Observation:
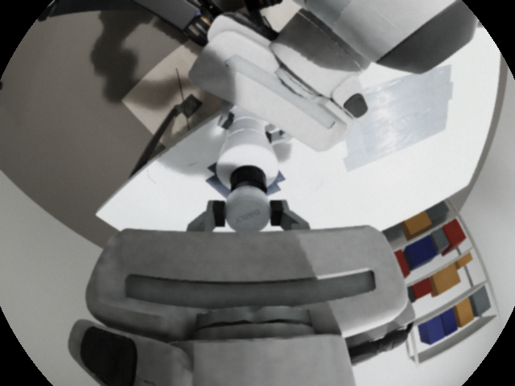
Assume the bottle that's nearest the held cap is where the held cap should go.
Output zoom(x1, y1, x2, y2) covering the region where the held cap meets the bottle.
zoom(190, 160, 290, 260)
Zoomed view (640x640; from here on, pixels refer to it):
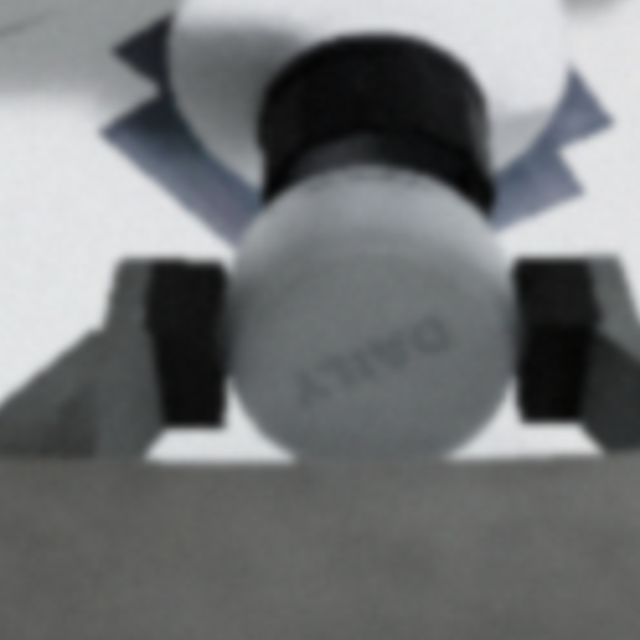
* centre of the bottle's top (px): [377, 210]
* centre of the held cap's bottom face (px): [369, 296]
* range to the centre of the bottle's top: 18.1 cm
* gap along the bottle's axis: 12.4 mm
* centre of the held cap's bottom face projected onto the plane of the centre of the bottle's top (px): [366, 231]
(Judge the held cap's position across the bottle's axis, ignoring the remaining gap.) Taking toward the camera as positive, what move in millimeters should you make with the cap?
4.5 mm
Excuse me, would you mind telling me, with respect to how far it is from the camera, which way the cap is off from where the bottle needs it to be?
Too far from the camera
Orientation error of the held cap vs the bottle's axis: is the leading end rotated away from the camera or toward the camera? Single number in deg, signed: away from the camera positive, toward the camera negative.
+23
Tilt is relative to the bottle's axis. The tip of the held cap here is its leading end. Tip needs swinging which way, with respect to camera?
Toward the camera.
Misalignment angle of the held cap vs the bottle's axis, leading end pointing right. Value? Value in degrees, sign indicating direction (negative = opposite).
0
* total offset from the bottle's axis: 4.8 mm
